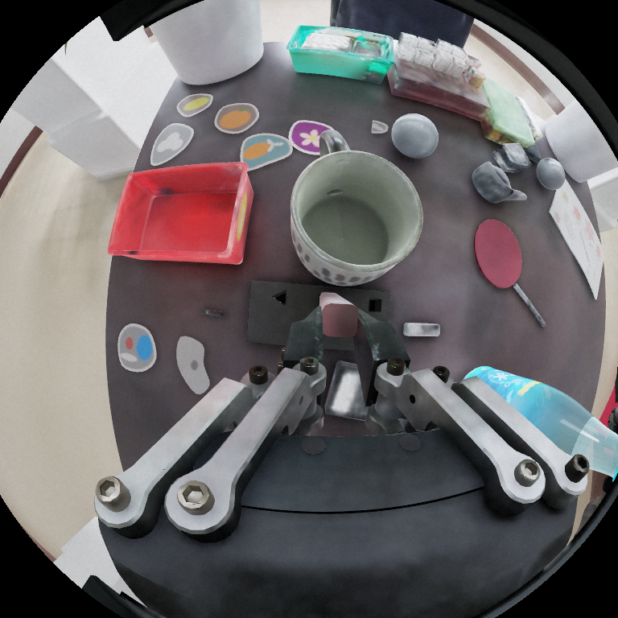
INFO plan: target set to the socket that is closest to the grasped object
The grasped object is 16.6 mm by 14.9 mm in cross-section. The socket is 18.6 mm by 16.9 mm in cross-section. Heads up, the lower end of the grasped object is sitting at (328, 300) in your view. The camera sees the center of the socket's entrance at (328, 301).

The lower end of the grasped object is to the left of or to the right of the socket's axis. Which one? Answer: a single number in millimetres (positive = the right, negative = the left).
-0.2

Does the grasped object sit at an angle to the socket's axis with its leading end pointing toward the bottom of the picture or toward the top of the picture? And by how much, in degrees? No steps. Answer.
7 degrees up

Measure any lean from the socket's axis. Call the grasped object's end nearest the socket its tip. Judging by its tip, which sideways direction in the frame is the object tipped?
Right

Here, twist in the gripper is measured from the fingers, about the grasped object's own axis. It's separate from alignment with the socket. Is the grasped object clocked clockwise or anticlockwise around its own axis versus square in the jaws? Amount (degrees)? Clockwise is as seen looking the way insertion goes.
1 degree clockwise

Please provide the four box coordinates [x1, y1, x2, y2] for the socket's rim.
[318, 291, 339, 310]

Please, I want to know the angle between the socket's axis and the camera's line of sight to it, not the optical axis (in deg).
6

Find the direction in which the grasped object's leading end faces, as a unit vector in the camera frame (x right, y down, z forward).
[0.03, -0.11, 0.99]

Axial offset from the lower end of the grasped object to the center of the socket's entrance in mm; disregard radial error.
Can't tell exactly from nearly end-on: roughly 0 to 17 mm. A side view would help.

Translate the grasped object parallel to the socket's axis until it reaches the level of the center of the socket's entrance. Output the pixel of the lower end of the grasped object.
(328, 301)

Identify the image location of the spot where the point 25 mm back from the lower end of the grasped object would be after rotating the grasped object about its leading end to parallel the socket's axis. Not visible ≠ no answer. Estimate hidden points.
(331, 299)
